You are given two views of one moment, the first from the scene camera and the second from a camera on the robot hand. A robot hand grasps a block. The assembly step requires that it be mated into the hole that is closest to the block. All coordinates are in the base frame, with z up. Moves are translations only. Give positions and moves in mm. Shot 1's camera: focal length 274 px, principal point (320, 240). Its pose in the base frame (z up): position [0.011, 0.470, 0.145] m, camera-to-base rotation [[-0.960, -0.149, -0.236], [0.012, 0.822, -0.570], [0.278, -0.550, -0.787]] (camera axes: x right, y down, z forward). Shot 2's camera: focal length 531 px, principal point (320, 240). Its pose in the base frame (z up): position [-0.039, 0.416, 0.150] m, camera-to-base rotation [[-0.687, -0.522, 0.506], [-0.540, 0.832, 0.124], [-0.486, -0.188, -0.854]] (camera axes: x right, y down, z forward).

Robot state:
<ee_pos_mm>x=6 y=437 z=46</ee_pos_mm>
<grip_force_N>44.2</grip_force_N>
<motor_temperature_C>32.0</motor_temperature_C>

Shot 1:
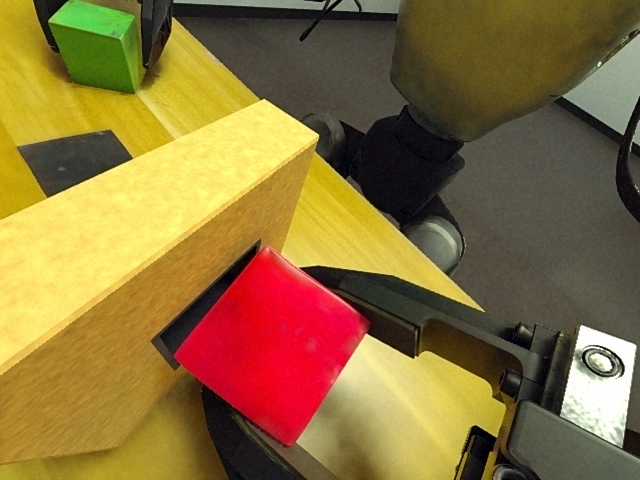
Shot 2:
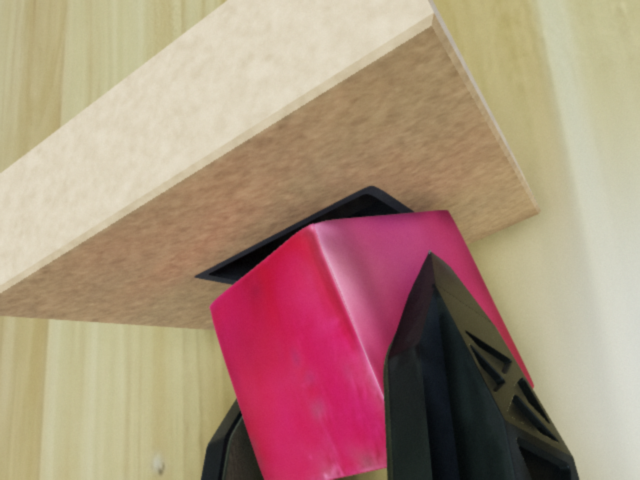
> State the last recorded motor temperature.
32.0 C

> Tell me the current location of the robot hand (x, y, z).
x=6 y=437 z=46
